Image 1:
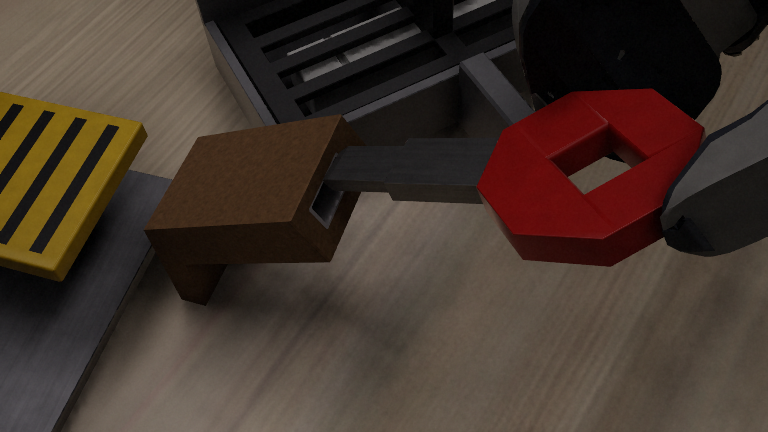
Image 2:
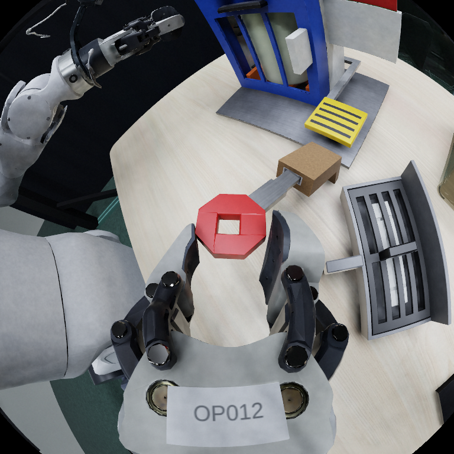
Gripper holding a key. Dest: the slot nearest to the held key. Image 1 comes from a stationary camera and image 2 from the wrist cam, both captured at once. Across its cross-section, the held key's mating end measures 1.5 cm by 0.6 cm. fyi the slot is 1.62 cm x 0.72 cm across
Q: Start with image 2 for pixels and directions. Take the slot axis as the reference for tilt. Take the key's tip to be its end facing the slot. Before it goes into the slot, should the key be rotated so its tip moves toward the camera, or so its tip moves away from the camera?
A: It should be rotated so its tip moves away from the camera.

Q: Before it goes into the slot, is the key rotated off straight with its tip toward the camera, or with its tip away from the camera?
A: It's rotated with its tip toward the camera.

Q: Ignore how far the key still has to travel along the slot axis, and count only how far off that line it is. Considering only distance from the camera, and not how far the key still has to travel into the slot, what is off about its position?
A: It is too close to the camera

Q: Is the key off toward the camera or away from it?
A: toward

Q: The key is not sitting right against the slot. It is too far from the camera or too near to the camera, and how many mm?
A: Too near to the camera, by 6 mm.

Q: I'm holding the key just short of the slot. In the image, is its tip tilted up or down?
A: Up

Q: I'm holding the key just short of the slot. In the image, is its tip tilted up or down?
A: Up

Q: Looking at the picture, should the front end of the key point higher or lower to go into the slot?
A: lower

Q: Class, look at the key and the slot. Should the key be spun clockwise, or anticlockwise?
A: anticlockwise

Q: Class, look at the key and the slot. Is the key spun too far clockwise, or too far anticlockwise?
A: clockwise

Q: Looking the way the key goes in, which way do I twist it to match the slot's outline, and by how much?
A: Counterclockwise, 7°
